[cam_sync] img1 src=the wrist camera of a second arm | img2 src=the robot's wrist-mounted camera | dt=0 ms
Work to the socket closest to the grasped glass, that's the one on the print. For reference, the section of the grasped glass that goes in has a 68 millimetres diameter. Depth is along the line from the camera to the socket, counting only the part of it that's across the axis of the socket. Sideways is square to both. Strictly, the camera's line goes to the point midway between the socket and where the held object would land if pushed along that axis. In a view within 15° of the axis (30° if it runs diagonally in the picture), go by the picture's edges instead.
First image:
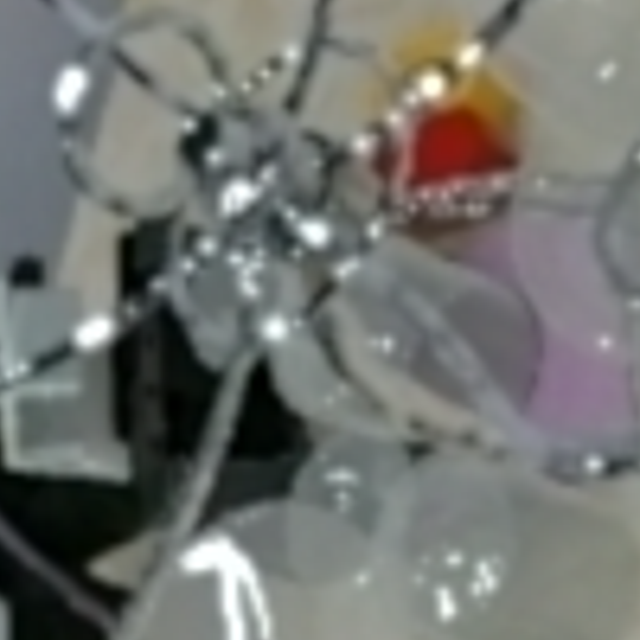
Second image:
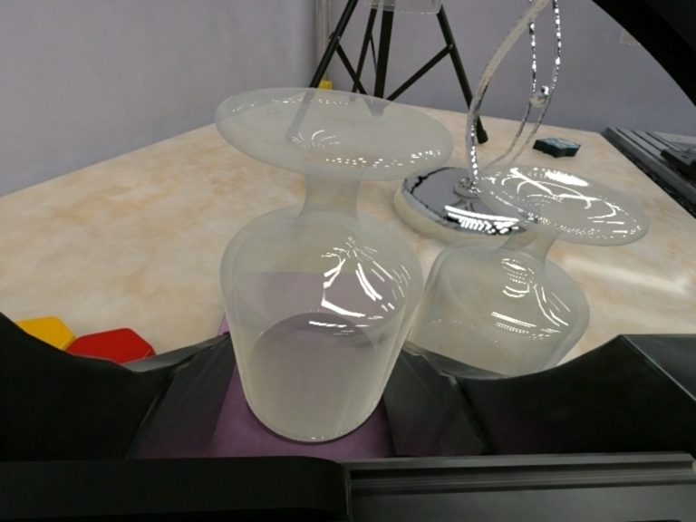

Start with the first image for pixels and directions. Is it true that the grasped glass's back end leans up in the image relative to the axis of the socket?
no

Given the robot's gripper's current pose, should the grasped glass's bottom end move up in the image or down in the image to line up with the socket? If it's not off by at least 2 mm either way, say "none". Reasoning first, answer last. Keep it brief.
Leading end at [467, 371], socket at [471, 372]
Gap along the axis ≈ 2.0 mm
Pushed straight in, it lands at [471, 372]
Its miss has a component of 0.5 px down in the image
Scale that way ≈ 2.71 px/mm
Offset = 0.5 / 2.71 = 0.2 mm
Answer: none

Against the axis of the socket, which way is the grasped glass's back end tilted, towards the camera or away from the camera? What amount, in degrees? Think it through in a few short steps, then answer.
If it were straight, the grasped glass would be seen about 47° from end-on
It's seen about 46° from end-on
Its back end leans 47 - 46 = 1° towards the camera, so its leading end points away from the camera
Answer: 1° towards

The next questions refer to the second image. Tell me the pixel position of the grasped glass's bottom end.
[315, 364]

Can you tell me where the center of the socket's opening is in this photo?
[315, 366]

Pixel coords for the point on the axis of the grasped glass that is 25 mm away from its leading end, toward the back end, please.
[318, 333]

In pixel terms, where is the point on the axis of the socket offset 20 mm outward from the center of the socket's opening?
[314, 342]

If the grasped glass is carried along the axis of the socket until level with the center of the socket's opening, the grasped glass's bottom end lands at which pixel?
[315, 366]
